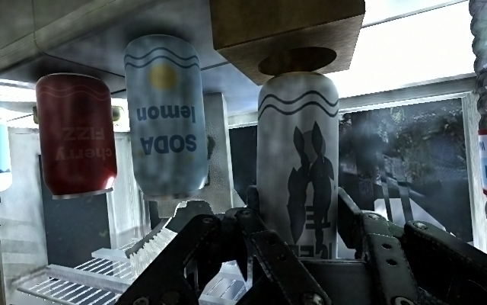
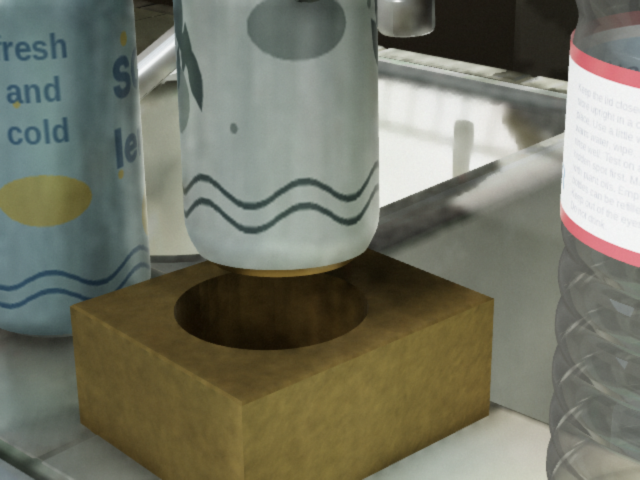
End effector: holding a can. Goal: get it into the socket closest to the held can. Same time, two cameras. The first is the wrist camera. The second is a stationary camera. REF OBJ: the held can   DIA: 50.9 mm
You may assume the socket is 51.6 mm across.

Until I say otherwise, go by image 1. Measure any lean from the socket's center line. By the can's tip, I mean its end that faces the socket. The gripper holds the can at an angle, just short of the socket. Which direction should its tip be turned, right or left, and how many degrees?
Left, 6 degrees
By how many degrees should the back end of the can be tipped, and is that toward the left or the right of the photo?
6°, toward the right.
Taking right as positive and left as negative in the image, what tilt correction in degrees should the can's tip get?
-6°
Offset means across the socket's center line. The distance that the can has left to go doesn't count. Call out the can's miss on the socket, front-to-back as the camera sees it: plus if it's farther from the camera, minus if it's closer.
-4 mm
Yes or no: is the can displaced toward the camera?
Yes
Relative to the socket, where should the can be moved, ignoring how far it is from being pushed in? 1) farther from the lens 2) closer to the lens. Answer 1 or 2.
1
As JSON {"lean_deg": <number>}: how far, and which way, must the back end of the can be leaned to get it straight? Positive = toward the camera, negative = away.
{"lean_deg": -3}
